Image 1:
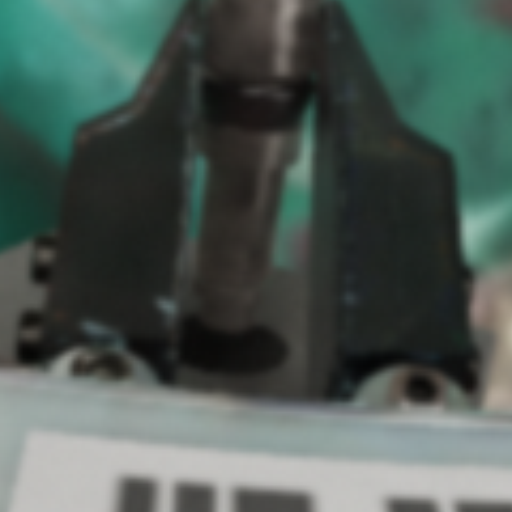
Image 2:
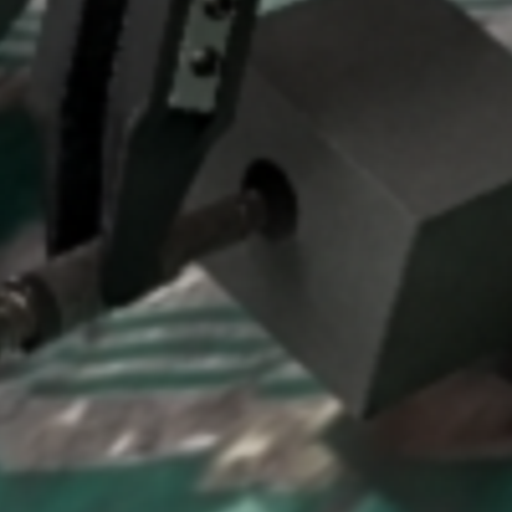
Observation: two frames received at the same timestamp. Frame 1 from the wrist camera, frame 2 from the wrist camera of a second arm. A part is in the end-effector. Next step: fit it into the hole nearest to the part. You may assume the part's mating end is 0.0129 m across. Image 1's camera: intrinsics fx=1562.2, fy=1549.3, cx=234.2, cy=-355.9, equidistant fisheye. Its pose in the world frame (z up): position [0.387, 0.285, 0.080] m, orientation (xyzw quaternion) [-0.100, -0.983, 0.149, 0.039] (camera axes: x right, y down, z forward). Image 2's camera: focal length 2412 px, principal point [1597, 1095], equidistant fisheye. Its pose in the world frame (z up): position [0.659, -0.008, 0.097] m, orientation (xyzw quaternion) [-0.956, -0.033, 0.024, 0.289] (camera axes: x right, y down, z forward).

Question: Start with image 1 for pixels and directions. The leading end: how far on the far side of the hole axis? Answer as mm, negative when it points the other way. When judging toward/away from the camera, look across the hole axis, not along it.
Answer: 0.2
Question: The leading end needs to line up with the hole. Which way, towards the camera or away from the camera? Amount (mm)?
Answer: 0.2 mm towards
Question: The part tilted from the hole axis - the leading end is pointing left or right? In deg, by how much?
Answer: 1° right
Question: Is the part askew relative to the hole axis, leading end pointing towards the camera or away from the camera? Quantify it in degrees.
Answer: 1° away
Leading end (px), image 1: [226, 320]
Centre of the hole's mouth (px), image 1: [220, 343]
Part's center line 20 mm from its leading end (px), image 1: [244, 173]
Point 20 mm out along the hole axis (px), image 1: [241, 197]
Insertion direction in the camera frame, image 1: [-0.13, 0.99, 0.00]
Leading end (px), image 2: [255, 208]
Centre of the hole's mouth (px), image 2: [270, 201]
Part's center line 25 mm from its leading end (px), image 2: [153, 254]
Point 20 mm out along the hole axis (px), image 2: [188, 239]
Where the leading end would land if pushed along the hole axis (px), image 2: [269, 202]
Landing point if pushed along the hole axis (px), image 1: [223, 343]
